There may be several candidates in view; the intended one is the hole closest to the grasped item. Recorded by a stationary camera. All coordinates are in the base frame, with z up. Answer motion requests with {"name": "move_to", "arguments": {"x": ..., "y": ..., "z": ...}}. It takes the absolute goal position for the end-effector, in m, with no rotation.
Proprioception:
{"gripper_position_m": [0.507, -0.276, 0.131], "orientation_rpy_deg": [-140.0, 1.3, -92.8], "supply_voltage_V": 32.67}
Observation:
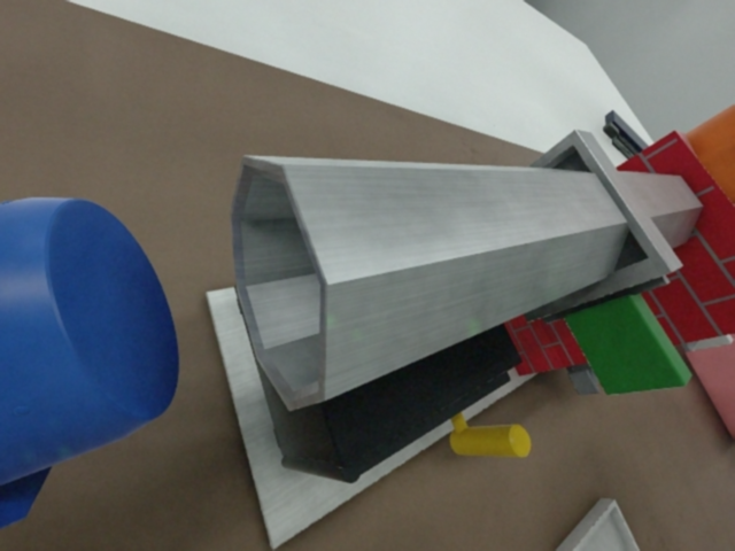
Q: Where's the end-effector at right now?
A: [0.507, -0.276, 0.131]
